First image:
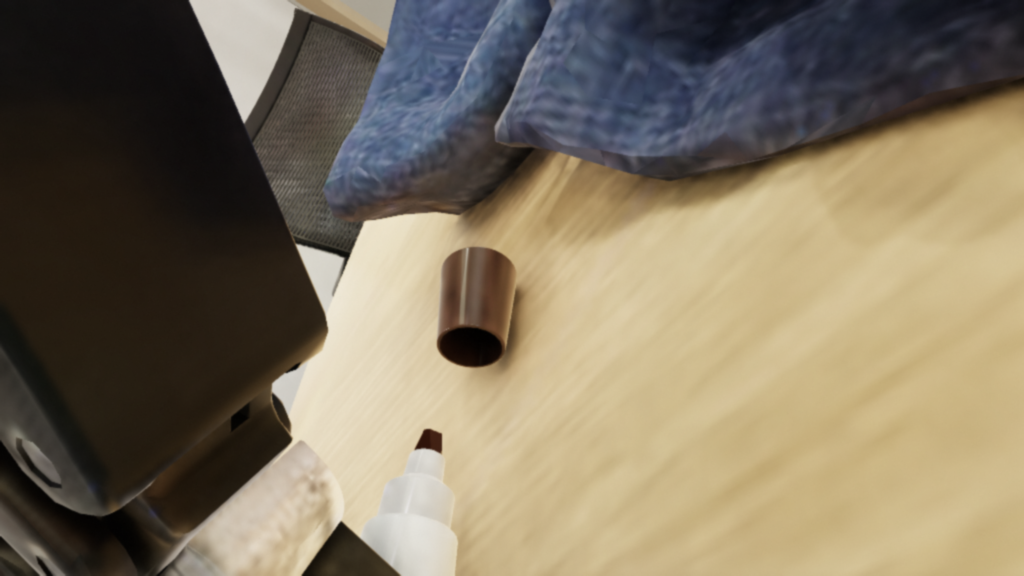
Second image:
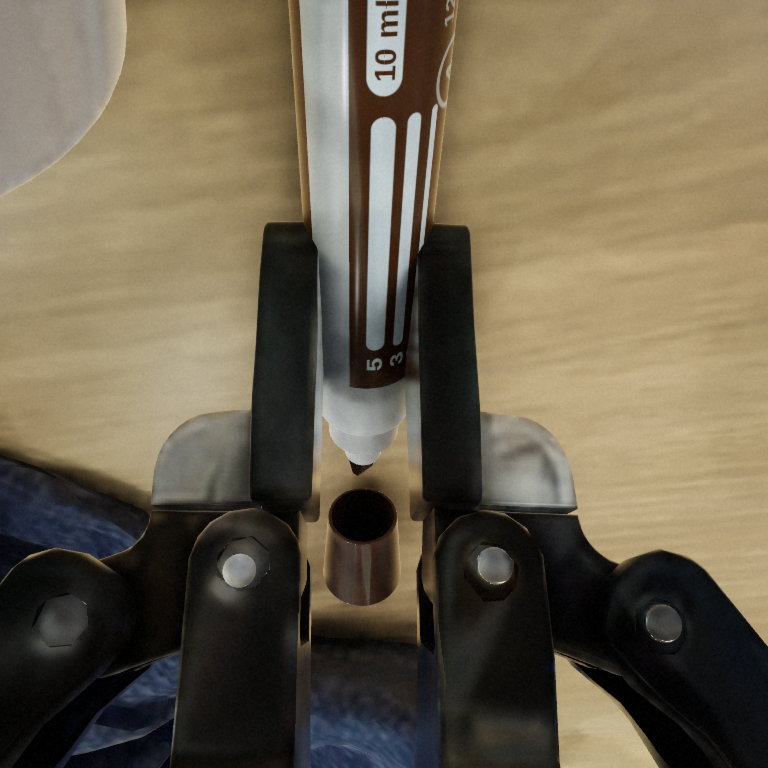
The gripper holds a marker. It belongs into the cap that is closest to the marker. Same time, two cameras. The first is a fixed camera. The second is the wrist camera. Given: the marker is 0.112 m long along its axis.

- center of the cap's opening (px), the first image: (471, 347)
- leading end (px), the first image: (435, 428)
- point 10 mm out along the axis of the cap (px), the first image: (466, 385)
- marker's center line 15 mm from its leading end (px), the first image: (419, 503)
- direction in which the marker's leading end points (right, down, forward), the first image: [0.09, -0.69, 0.71]
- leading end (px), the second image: (364, 470)
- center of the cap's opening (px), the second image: (362, 514)
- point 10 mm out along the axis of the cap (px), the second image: (363, 486)
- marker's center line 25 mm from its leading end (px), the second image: (366, 382)
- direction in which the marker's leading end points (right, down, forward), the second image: [-0.04, 0.68, 0.73]
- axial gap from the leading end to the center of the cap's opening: 22 mm
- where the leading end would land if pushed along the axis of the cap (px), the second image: (363, 536)
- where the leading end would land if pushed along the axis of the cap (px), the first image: (448, 337)

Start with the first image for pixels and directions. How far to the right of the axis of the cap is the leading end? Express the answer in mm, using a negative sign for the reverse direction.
-5

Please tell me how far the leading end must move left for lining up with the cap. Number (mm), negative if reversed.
-5

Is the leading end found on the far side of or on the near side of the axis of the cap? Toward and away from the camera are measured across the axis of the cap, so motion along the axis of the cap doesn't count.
near side

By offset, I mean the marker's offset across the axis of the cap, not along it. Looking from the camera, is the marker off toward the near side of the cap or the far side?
Near side

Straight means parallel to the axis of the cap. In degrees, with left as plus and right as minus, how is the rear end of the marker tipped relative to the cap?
+3°

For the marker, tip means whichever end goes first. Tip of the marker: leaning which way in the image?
Right

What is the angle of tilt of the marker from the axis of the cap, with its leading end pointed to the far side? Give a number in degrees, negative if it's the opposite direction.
1

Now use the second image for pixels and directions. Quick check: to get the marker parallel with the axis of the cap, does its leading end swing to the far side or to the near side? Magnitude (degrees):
3° to the near side
